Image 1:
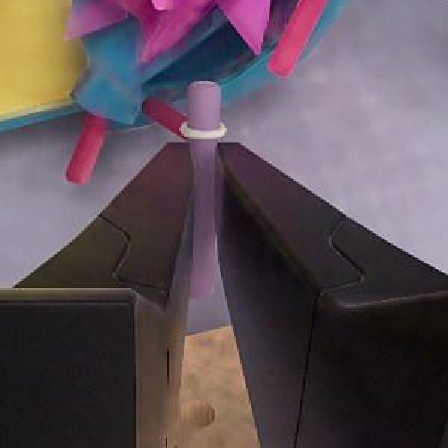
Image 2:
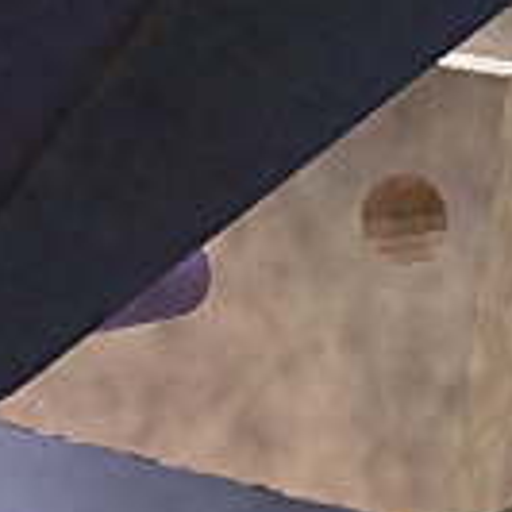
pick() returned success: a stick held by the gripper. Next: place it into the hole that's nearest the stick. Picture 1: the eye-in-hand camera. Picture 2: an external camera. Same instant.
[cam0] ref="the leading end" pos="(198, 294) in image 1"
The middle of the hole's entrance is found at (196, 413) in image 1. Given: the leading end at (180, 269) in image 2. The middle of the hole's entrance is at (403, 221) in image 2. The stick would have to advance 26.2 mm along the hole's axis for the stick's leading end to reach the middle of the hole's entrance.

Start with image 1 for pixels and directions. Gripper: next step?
Shift the stick 1.7 mm closer to the camera. Then push it straight in.
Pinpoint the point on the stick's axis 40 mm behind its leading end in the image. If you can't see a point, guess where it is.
(204, 83)
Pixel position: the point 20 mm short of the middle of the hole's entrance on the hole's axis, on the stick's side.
(197, 328)
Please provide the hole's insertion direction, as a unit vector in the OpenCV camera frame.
[0.01, 0.95, 0.32]
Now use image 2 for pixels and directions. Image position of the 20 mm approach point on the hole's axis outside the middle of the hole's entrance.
(252, 239)
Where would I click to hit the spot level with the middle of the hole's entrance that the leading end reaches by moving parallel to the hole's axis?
(392, 240)
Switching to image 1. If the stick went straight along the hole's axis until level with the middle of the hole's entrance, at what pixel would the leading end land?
(197, 407)
